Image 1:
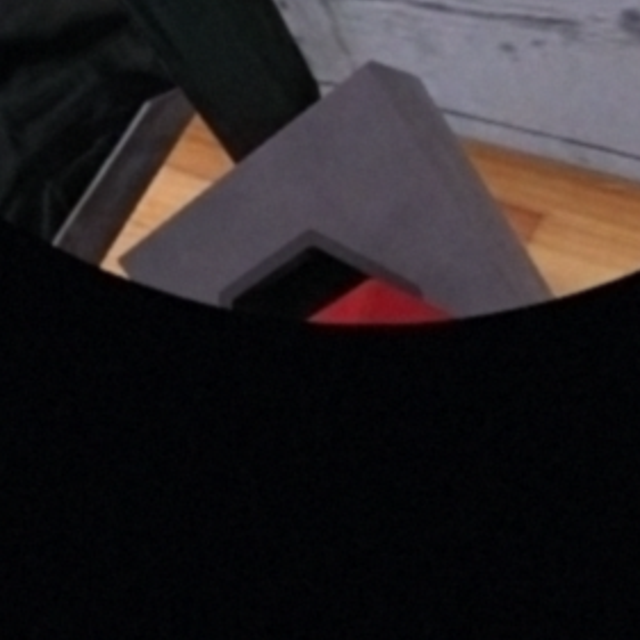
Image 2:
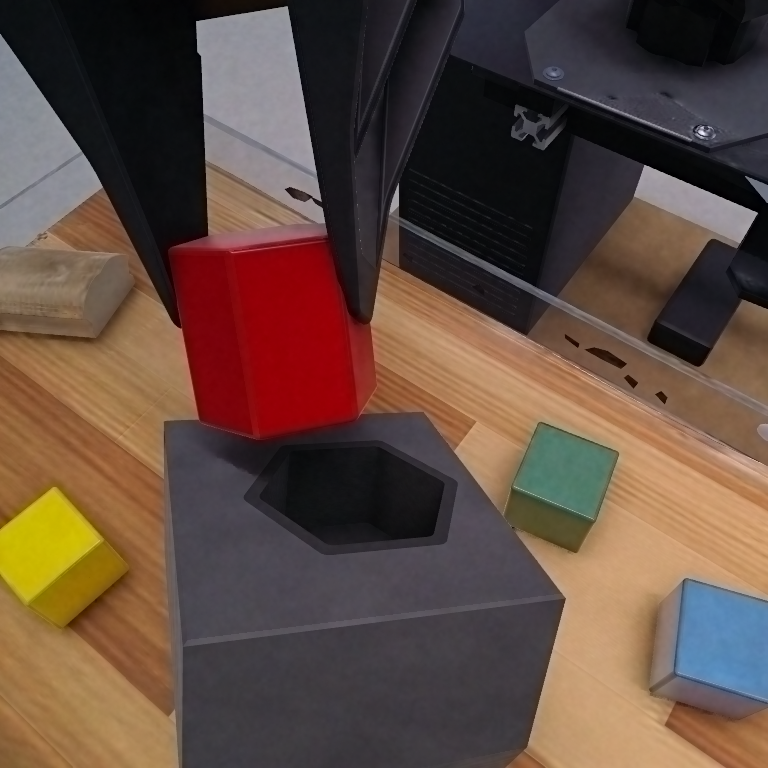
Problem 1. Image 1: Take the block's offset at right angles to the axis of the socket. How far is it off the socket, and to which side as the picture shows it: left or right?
18 mm to the right
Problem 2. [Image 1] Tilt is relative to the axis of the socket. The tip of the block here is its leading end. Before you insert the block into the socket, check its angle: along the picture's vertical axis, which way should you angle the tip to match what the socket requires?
Down
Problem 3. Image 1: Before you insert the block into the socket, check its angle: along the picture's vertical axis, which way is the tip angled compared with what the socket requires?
Up
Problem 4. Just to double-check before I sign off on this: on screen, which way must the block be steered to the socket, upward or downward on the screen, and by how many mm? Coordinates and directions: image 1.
Upward, 1 mm
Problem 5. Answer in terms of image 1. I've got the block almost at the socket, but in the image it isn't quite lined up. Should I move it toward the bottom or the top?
top
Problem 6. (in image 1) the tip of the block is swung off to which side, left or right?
left
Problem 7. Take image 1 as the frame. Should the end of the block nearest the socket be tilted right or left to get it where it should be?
right
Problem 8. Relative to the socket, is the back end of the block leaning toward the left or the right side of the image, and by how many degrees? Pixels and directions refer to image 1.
Toward the right side, 13 degrees
